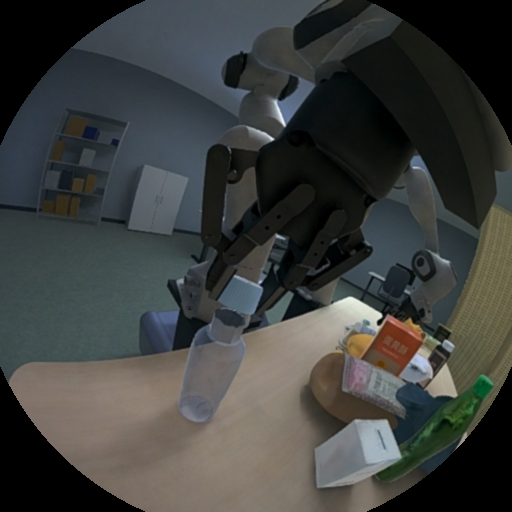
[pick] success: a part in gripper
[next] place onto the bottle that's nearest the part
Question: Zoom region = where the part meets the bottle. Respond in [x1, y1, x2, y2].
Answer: [170, 260, 270, 360]
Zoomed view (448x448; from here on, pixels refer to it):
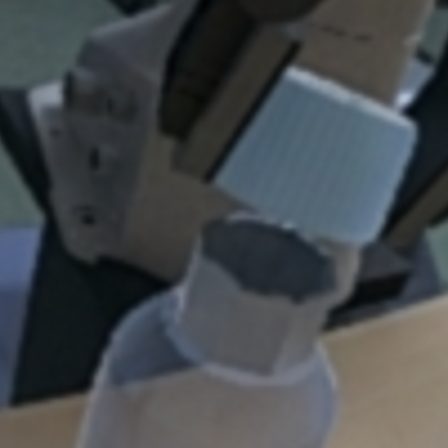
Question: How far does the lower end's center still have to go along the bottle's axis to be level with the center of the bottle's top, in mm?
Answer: 12.7 mm
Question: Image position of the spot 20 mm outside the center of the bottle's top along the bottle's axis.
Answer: [302, 167]
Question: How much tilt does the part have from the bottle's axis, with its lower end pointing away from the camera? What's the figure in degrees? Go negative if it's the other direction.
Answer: -16.5
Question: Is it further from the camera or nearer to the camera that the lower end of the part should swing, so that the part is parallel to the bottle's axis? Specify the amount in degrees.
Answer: 16.5° further
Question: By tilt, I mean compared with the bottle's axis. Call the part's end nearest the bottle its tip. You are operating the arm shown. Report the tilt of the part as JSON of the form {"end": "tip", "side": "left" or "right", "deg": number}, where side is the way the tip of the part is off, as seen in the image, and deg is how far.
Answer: {"end": "tip", "side": "left", "deg": 2.9}
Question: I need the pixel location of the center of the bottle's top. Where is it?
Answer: [269, 255]
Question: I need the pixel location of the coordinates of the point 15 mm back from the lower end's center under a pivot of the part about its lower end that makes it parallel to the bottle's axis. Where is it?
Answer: [315, 132]
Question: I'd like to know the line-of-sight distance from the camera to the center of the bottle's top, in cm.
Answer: 16.5 cm
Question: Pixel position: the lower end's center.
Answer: [289, 203]
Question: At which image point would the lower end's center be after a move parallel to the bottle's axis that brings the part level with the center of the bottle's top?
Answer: [268, 257]
